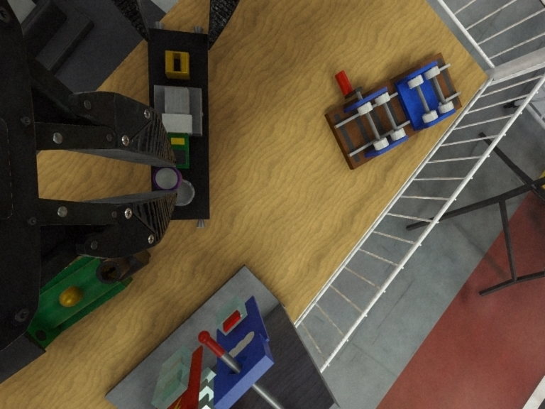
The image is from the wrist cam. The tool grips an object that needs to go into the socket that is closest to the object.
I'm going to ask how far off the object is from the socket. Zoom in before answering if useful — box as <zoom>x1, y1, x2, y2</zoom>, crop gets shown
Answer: <zoom>120, 110, 220, 210</zoom>
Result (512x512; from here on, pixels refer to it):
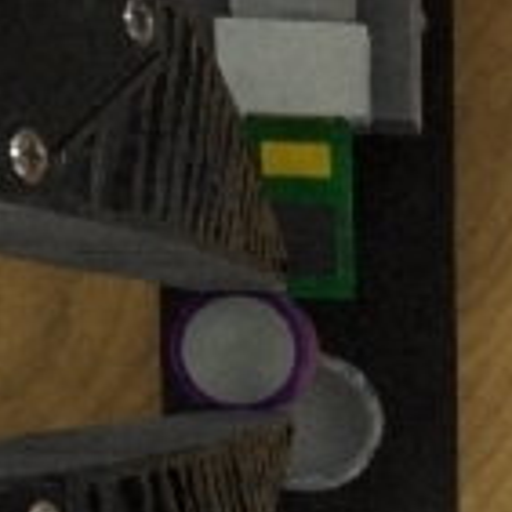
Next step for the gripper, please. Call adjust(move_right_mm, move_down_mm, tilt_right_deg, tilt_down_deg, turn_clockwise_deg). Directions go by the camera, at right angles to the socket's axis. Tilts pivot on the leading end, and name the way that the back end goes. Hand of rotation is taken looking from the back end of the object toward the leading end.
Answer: adjust(3.6, 11.1, 2, 0, 0)
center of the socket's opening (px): (308, 421)
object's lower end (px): (253, 351)
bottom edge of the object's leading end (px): (255, 414)
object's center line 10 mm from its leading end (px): (238, 350)
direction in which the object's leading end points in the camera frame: [-0.16, -0.08, 0.98]
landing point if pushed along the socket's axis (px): (283, 353)
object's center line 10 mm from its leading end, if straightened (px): (242, 350)
